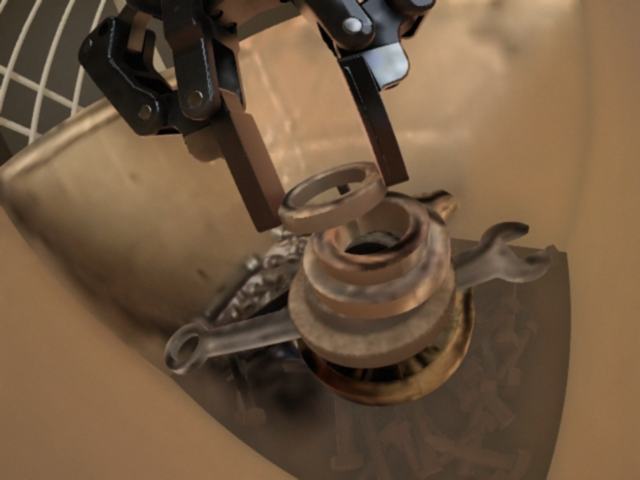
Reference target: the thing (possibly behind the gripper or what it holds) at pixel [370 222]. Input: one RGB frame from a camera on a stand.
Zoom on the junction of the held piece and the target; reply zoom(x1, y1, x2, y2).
zoom(270, 80, 510, 320)
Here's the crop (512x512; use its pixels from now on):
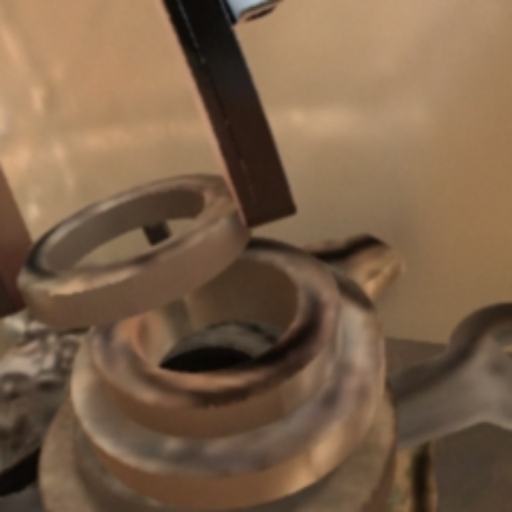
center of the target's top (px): [213, 303]
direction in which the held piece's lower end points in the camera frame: [0.38, 0.80, 0.47]
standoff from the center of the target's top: 3 mm
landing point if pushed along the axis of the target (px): [143, 275]
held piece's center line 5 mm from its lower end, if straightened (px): [127, 230]
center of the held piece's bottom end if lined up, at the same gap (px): [208, 284]
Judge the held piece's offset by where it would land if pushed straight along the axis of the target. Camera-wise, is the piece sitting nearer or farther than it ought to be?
farther
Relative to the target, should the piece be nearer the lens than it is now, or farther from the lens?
Nearer
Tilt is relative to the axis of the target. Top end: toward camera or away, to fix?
toward
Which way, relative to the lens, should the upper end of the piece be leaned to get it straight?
Toward the lens
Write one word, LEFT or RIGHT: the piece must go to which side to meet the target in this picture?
RIGHT
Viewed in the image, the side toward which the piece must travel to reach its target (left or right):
Right
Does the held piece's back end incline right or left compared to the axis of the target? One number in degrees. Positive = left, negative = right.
3
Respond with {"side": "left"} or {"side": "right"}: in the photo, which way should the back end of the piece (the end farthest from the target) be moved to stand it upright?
{"side": "right"}
